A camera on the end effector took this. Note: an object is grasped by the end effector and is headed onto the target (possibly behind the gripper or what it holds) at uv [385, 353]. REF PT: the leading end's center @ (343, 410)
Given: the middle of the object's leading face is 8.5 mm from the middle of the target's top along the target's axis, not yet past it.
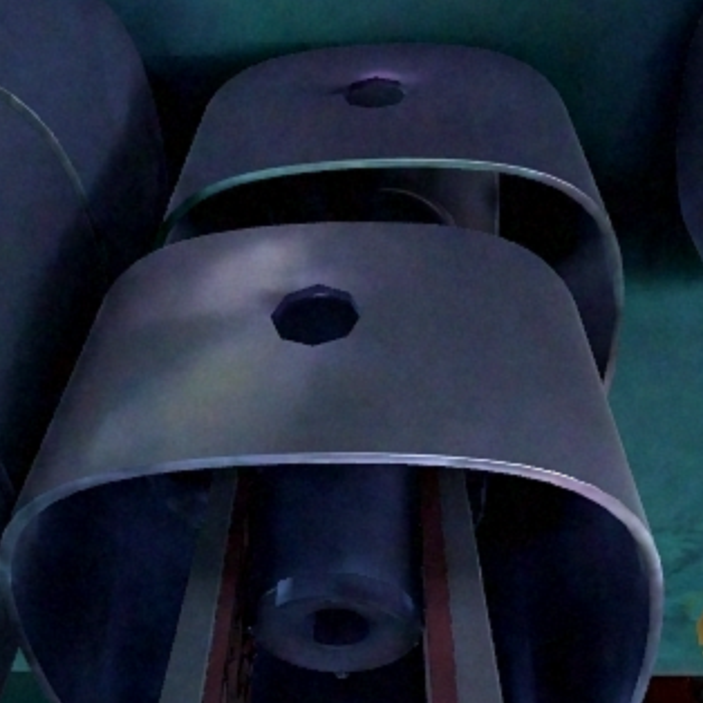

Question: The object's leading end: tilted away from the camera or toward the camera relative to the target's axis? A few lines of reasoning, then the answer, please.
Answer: Leading end at (343, 410)
30 mm back along its center line: (337, 573)
If it were straight, that would be at (334, 577)
The difference has a component of 3.7 px toward the camera
At about 3.86 px/mm, that's 3.7 / 3.86 = 1.0 mm
Its back end leans asin(1.0 / 30) = 2° that way, so its leading end points away from the camera
Answer: Away
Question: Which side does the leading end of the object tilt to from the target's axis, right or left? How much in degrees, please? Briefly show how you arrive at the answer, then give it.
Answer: Leading end at (343, 410)
30 mm back along its center line: (337, 573)
If it were straight, that would be at (334, 577)
The difference has a component of 2.8 px right
At about 6.99 px/mm, that's 2.8 / 6.99 = 0.4 mm
Its back end leans asin(0.4 / 30) = 1° that way, so its leading end points left
Answer: 1° left
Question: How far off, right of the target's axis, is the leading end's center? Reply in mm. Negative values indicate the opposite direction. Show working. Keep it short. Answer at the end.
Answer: Leading end at (343, 410), target at (385, 353)
Gap along the axis ≈ 8.5 mm
Pushed straight on, it lands at (345, 373)
Its miss has a component of 39.5 px left
Scale that way ≈ 5.55 px/mm
Offset = 39.5 / 5.55 = 7.1 mm
Answer: -7.1
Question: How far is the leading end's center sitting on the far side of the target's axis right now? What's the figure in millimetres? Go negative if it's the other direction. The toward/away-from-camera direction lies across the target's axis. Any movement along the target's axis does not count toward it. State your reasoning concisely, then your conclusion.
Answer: Leading end at (343, 410), target at (385, 353)
Gap along the axis ≈ 8.5 mm
Pushed straight on, it lands at (345, 373)
Its miss has a component of 20.6 px away from the camera
Scale that way ≈ 3.87 px/mm
Offset = 20.6 / 3.87 = 5.3 mm
Answer: 5.3
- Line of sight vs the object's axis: 48°
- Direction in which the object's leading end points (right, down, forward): [0.03, -0.53, 0.84]
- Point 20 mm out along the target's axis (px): (385, 447)
